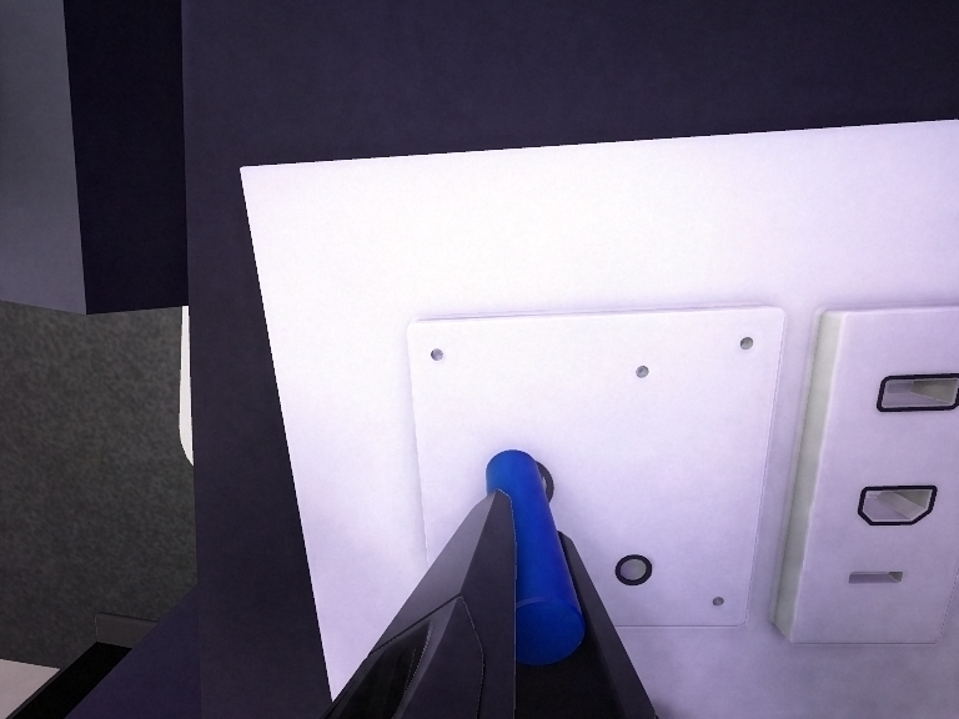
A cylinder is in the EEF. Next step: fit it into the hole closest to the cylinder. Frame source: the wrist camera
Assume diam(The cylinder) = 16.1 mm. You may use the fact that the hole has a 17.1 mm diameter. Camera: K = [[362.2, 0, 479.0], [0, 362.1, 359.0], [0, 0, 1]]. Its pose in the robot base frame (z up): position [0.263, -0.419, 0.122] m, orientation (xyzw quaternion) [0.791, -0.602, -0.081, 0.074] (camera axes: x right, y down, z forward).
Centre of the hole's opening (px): (519, 488)
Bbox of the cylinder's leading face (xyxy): [485, 448, 538, 494]
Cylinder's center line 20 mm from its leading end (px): (519, 518)
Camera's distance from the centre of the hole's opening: 12.6 cm
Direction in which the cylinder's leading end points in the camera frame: [-0.02, -0.29, 0.96]
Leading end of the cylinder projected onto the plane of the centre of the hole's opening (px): (511, 463)
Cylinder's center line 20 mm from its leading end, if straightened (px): (515, 513)
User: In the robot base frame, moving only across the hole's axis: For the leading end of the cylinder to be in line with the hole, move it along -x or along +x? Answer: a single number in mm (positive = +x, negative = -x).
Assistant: -7.6
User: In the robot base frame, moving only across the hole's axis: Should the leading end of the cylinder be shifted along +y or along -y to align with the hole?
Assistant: -y
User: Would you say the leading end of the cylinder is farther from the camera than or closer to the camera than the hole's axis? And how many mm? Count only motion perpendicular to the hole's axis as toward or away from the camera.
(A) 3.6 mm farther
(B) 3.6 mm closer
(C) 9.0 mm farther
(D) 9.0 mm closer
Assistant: D
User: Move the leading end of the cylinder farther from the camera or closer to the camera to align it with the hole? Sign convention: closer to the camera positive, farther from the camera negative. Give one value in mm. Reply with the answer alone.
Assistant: -9.0
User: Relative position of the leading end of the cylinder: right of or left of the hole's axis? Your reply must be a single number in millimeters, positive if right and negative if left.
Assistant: -2.0
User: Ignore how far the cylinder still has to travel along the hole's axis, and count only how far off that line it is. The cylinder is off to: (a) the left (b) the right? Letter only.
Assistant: a
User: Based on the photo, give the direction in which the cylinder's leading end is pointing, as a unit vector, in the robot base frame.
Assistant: [0.06, 0.07, -1.00]
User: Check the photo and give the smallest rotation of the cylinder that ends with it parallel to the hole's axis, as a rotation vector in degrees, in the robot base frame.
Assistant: [-4, 3, 0]
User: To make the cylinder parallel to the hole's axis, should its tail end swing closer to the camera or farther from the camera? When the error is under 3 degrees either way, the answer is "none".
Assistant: Closer
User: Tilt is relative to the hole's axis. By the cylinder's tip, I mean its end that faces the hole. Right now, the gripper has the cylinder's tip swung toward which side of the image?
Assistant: Left
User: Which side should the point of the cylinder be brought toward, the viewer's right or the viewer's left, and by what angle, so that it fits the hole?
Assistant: The viewer's right, 3°
